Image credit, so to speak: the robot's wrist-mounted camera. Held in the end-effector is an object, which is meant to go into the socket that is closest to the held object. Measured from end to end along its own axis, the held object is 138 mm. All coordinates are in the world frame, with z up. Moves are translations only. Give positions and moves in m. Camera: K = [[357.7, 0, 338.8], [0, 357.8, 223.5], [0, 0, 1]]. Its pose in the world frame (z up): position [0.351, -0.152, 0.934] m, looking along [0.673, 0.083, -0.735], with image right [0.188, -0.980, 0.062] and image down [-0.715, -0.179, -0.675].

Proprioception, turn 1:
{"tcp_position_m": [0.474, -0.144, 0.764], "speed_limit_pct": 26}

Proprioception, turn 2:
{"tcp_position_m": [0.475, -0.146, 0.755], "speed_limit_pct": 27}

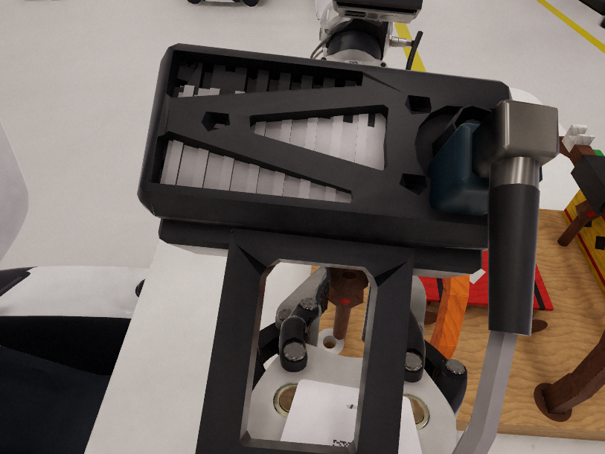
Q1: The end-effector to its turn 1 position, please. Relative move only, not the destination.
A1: [-0.001, 0.002, 0.009]

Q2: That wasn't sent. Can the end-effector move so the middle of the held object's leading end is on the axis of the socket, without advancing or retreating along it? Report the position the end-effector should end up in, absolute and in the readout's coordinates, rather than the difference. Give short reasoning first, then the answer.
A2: Now at [0.475, -0.146, 0.755]
Move by [-0.005, 0.007, 0.000]
x: 0.475 - 0.005 = 0.470
y: -0.146 + 0.007 = -0.139
z: 0.755 + 0.000 = 0.755
Answer: [0.470, -0.139, 0.755]
